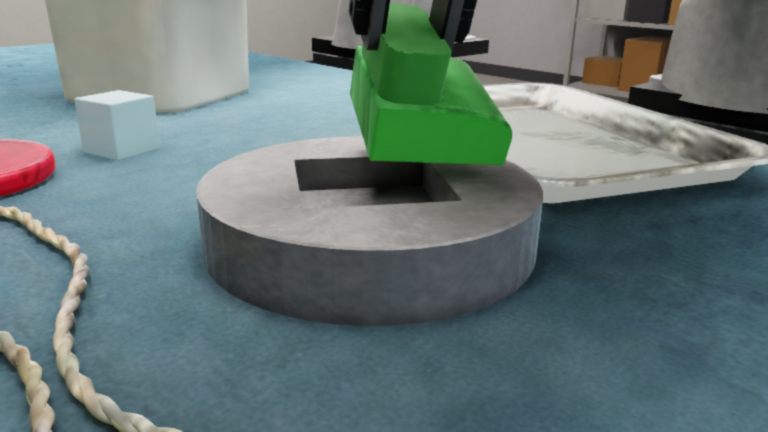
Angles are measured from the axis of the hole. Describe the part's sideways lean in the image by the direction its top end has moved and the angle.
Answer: Right, 8°
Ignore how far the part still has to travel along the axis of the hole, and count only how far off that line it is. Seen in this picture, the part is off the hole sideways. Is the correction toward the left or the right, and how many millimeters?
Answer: Toward the left, 23.7 mm
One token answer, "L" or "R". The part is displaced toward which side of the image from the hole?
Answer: R
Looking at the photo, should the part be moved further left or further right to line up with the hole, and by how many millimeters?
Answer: Further left, 23.7 mm
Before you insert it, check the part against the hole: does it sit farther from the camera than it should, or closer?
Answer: Farther
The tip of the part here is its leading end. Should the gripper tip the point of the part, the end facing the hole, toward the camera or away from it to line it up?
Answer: Toward the camera
